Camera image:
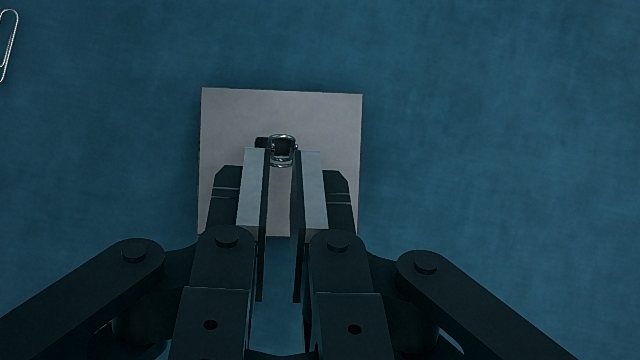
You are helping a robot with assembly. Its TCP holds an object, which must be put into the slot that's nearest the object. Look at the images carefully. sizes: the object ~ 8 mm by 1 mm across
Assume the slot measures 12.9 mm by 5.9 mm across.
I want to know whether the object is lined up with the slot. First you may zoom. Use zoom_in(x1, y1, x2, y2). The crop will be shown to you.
zoom_in(220, 130, 330, 240)
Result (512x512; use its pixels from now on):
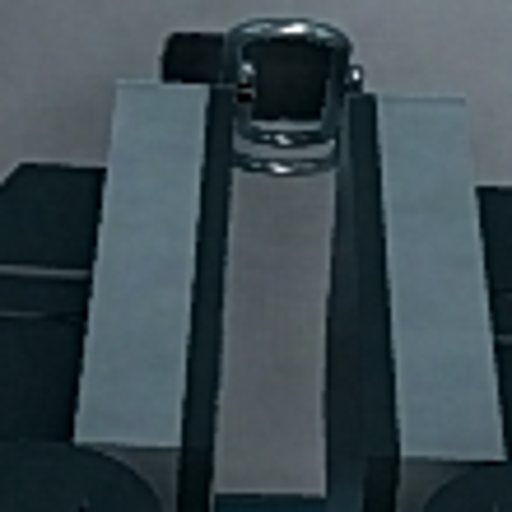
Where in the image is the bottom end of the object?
(280, 170)
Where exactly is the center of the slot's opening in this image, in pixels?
(254, 78)
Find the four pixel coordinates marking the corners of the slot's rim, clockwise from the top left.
(160, 31), (351, 38), (348, 125), (157, 119)
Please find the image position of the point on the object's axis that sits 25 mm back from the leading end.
(293, 45)
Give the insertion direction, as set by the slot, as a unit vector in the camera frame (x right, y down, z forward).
[-0.07, -0.05, 1.00]
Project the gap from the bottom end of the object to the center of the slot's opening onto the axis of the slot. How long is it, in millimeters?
Hard to tell from nearly end-on: about 13 to 37 mm. A look from the side would settle it.
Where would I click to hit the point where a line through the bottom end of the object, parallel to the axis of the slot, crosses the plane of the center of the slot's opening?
(273, 159)
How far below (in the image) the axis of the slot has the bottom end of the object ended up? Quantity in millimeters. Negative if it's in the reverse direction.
5.5
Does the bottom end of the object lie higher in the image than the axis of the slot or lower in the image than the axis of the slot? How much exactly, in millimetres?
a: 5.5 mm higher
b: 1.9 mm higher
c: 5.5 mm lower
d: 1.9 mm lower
c
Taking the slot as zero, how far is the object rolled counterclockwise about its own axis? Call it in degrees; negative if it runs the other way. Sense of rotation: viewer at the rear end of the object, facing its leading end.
-1
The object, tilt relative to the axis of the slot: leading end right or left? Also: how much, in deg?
left, 1 deg
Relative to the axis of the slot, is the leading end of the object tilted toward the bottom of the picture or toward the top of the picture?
down
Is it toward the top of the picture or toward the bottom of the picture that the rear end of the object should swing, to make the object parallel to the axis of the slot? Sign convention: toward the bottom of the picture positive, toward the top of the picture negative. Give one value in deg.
18
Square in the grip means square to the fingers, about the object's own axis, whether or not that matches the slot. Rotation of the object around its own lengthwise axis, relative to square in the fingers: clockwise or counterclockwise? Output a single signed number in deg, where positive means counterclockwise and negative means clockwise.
0
